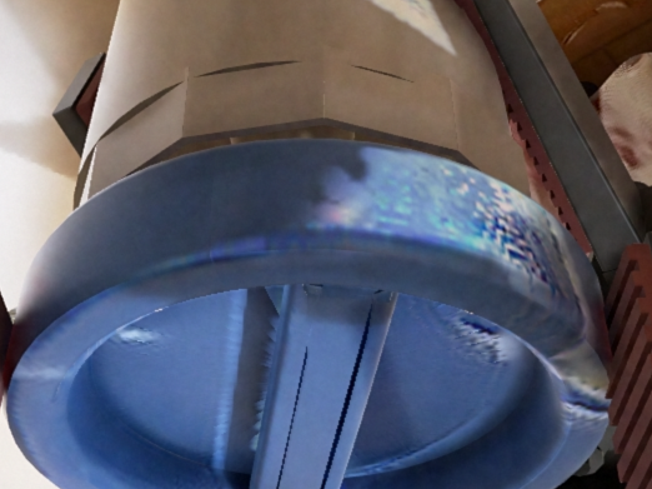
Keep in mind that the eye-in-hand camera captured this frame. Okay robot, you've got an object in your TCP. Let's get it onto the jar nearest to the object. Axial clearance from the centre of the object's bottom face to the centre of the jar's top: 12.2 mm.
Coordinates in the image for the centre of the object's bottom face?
(314, 331)
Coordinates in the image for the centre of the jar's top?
(306, 289)
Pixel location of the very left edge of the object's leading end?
(26, 332)
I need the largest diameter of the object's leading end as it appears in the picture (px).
578
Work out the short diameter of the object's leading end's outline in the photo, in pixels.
328
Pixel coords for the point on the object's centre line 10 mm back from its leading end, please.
(314, 388)
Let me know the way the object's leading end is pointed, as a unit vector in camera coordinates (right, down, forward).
[-0.02, -0.78, 0.63]
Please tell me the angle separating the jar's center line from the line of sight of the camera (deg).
53
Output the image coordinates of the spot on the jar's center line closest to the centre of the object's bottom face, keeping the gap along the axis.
(306, 351)
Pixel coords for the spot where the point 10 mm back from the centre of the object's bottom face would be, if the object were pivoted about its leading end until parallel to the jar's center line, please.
(314, 387)
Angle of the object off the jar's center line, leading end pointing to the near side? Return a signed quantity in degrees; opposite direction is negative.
1
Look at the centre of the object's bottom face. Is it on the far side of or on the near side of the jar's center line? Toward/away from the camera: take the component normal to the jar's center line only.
near side
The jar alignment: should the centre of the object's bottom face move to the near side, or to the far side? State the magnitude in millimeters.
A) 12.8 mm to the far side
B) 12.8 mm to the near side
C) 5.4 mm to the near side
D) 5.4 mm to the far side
D
